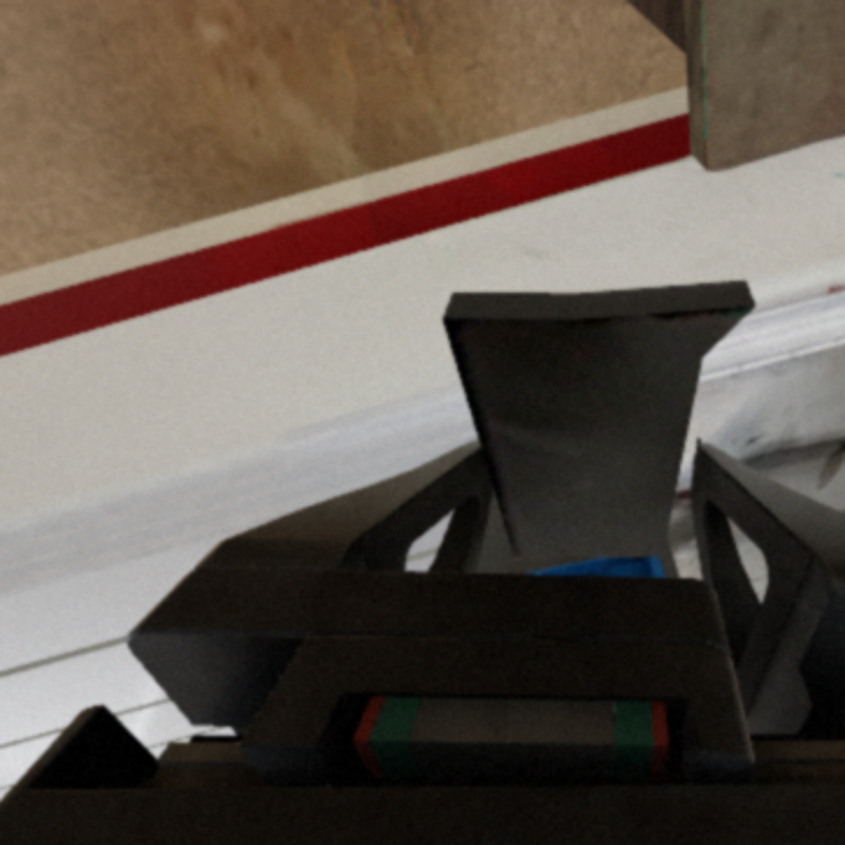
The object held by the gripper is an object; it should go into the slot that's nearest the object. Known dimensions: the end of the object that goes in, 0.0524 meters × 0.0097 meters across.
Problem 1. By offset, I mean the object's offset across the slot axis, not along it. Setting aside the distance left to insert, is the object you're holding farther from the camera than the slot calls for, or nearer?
Nearer
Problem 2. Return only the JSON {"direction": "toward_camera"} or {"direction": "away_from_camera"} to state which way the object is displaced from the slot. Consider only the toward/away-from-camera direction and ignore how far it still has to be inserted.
{"direction": "toward_camera"}
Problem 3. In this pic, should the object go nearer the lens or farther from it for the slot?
Farther
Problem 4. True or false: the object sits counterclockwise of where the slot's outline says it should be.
False.
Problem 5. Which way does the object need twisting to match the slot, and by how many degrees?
Counterclockwise, 11°
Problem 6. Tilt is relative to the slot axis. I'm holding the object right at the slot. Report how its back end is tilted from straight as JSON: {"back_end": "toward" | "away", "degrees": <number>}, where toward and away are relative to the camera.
{"back_end": "away", "degrees": 4}
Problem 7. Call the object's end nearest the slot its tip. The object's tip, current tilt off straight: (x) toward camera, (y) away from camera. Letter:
x
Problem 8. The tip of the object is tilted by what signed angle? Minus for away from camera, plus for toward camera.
+4°
